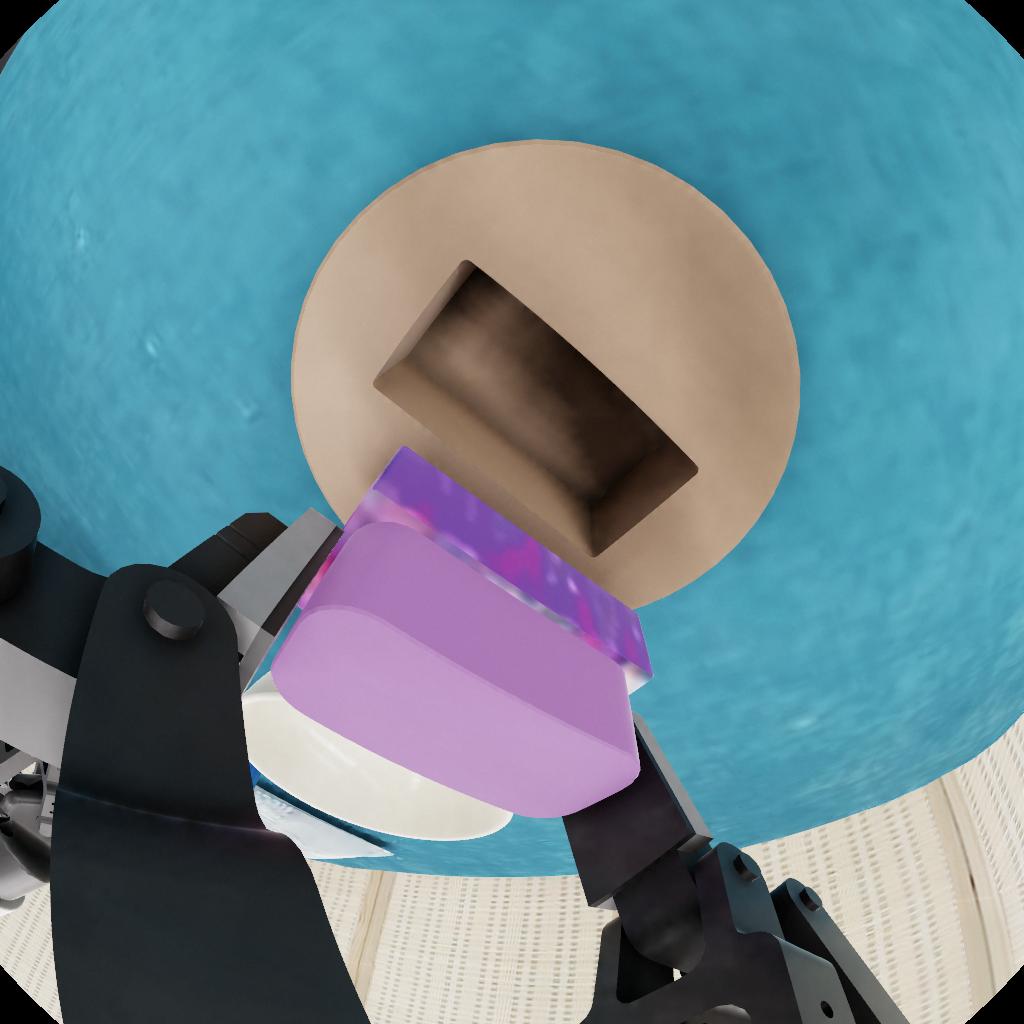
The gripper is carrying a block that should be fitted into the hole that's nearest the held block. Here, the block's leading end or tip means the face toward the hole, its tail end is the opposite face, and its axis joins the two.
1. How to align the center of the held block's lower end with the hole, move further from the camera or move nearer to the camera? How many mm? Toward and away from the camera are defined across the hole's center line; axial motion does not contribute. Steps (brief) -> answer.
Leading end at (485, 587), hole at (538, 423)
Gap along the axis ≈ 13.8 mm
Pushed straight in, it lands at (494, 548)
Its miss has a component of 131.5 px further from the camera
Scale that way ≈ 4.05 px/mm
Offset = 131.5 / 4.05 = 32.5 mm
So: 32.5 mm nearer

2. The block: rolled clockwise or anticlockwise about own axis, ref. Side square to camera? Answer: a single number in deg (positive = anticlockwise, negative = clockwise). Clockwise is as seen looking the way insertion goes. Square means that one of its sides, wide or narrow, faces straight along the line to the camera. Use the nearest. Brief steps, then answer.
Across its leading end, its midline runs from (361, 502) to (591, 655)
Square to the camera, that would run from (344, 562) to (627, 607)
So it's rolled about 30° clockwise
So: -30

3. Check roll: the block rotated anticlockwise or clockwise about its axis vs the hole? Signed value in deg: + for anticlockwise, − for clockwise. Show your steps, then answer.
Across its leading end, its midline runs from (361, 502) to (591, 655)
Matched to the hole, that would run from (363, 499) to (589, 656)
So it's rolled about 1° anticlockwise
So: +1

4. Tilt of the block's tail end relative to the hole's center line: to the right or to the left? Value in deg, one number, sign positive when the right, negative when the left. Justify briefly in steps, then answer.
Leading end at (485, 587)
30 mm back along its center line: (468, 698)
If it were straight, that would be at (458, 705)
The difference has a component of 9.1 px to the right
At about 6.18 px/mm, that's 9.1 / 6.18 = 1.5 mm
Its tail end leans asin(1.5 / 30) = 3° that way, so its leading end points to the left
So: +3

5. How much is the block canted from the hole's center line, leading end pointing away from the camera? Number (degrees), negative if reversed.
+5

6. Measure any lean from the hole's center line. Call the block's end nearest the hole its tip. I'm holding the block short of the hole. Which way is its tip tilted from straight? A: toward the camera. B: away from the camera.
B

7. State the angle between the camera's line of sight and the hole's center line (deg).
21

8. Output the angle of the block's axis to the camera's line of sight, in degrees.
38

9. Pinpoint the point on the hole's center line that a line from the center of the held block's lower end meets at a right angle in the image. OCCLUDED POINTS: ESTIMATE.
(534, 452)
